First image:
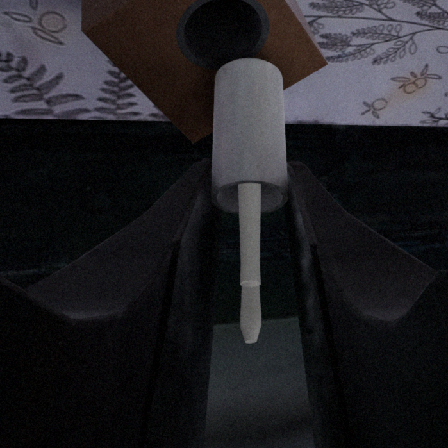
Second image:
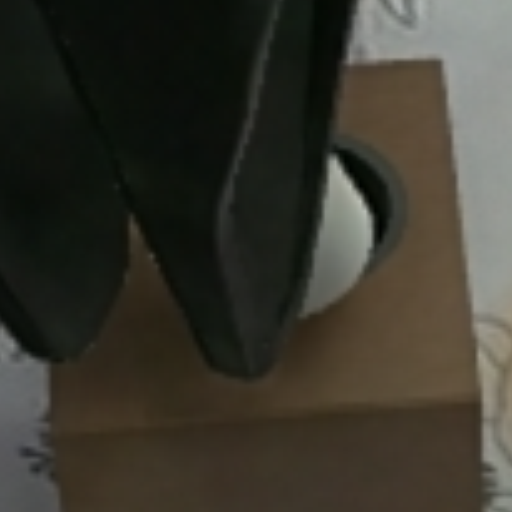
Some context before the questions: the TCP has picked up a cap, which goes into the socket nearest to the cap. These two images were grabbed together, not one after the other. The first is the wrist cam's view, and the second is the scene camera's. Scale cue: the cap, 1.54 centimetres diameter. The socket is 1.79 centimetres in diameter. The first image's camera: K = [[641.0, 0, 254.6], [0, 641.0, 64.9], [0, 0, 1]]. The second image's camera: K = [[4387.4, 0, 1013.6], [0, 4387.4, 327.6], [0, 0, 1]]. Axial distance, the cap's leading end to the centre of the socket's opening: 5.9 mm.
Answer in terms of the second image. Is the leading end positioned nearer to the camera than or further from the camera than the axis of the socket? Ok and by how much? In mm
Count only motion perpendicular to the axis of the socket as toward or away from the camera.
10 mm nearer
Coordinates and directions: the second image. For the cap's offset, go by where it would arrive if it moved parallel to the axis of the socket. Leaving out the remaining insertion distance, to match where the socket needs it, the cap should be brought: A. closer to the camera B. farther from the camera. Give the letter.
B
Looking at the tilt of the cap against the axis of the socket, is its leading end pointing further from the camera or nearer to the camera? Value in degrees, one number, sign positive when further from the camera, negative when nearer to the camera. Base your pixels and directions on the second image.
8.0
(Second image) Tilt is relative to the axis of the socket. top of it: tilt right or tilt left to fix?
right
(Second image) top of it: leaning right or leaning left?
left
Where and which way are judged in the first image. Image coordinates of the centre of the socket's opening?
(223, 32)
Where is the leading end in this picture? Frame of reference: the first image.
(248, 76)
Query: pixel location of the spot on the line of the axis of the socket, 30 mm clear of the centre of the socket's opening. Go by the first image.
(249, 118)
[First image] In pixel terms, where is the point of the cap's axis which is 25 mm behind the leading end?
(249, 174)
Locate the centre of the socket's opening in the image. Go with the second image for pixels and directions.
(298, 209)
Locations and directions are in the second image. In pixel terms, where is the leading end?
(296, 251)
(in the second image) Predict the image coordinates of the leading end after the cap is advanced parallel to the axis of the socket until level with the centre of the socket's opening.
(299, 290)
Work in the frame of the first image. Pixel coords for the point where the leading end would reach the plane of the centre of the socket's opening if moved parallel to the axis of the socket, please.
(243, 61)
